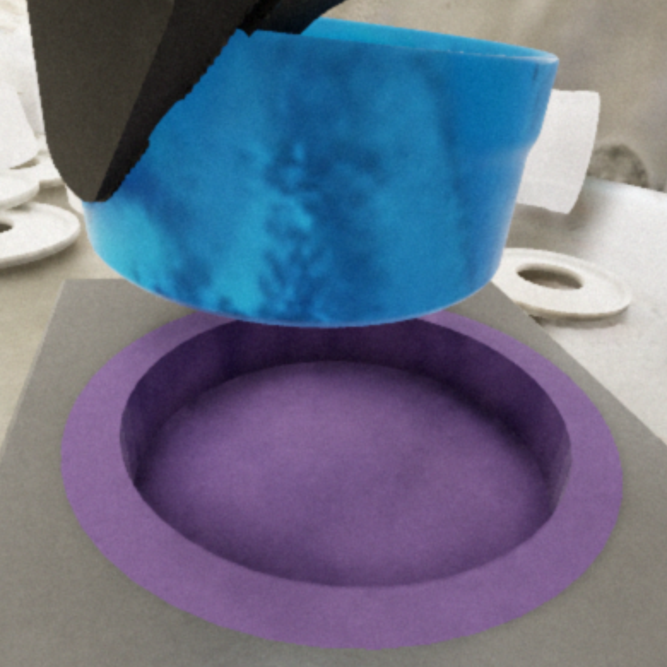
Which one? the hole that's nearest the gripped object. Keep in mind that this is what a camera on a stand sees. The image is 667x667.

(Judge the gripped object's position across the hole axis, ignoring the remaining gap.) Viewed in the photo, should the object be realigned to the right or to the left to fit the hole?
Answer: Right

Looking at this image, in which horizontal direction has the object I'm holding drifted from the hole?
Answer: To the left.

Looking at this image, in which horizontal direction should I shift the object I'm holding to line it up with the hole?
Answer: To the right.

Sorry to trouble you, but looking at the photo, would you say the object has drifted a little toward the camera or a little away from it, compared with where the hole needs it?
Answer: away

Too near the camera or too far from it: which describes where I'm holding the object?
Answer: Too far from it.
